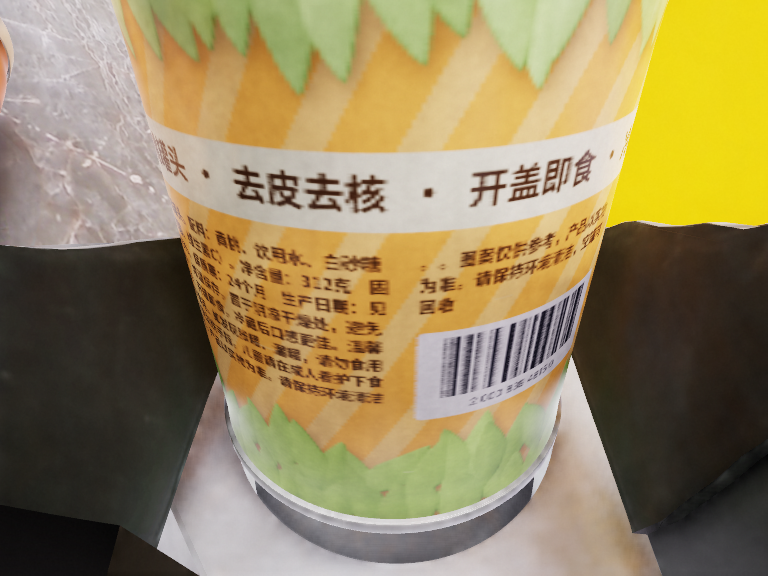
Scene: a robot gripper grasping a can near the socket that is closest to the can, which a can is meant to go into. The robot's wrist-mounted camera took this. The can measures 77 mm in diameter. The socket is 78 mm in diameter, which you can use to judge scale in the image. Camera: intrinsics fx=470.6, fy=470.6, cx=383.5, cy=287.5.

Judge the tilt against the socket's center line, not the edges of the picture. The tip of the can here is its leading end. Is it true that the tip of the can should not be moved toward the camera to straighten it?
Yes
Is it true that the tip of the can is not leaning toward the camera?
No
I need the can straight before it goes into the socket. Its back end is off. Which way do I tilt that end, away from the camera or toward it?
Toward the camera.
